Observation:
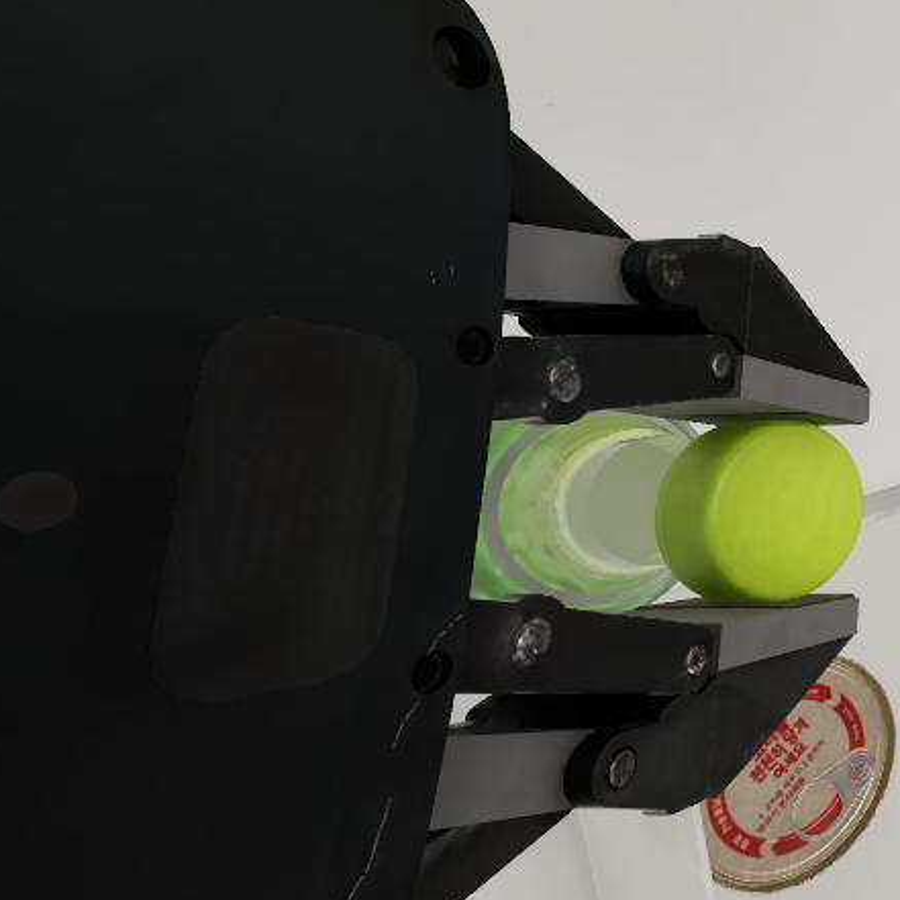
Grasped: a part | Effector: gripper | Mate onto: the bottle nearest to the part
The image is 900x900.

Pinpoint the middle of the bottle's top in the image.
(662, 499)
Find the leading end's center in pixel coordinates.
(745, 509)
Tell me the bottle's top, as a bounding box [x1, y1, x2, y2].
[587, 435, 730, 566]
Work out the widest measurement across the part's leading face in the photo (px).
185
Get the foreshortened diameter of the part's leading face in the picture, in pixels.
164
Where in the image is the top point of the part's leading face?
(749, 420)
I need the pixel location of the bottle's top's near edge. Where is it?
(586, 503)
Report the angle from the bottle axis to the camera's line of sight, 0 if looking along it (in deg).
21
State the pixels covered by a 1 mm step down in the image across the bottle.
5.1
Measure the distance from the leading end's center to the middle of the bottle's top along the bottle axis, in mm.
40.8
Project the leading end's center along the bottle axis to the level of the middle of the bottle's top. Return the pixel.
(643, 513)
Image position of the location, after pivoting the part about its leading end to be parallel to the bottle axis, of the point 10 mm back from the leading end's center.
(775, 508)
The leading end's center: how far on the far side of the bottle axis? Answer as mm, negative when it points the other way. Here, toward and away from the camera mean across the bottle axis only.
-3.3
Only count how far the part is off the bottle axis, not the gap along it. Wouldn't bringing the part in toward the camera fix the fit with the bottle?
No
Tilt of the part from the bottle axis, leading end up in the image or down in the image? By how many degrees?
1° up
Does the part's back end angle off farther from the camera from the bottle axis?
Yes
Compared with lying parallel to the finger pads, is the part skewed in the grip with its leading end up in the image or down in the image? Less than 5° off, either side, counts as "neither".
neither
